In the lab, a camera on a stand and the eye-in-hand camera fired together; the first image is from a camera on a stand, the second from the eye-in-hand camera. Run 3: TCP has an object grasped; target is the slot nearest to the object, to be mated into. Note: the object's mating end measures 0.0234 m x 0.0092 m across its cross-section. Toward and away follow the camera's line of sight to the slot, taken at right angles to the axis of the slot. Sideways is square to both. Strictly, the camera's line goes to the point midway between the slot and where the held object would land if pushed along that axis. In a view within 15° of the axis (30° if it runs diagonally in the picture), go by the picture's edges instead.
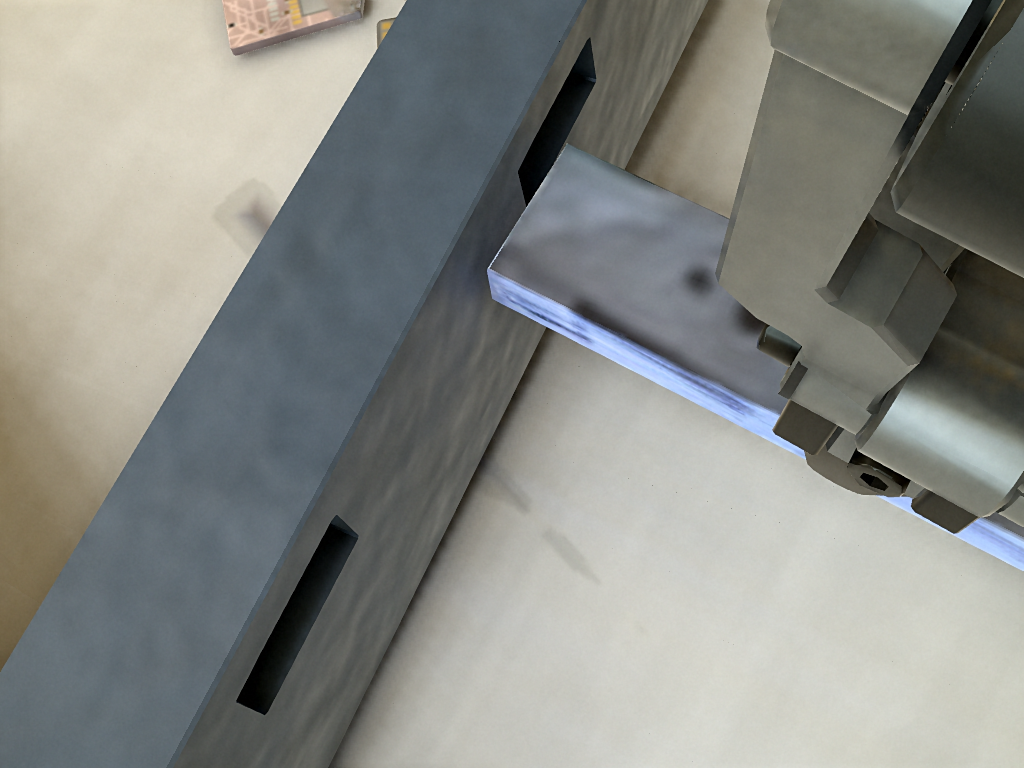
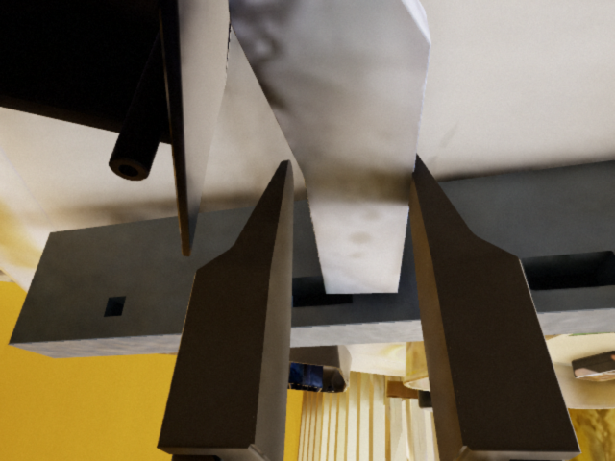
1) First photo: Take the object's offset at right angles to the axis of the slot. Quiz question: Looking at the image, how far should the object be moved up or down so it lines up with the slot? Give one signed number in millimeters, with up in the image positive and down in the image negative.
+14.1 mm
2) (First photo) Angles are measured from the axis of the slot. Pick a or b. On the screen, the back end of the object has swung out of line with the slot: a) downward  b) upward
a
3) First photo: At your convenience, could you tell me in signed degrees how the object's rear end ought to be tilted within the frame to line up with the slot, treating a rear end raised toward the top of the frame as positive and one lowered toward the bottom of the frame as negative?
+6°
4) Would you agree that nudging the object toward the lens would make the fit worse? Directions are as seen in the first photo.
Yes
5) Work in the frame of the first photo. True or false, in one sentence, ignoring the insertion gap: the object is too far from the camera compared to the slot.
False, it is not too far from the camera.
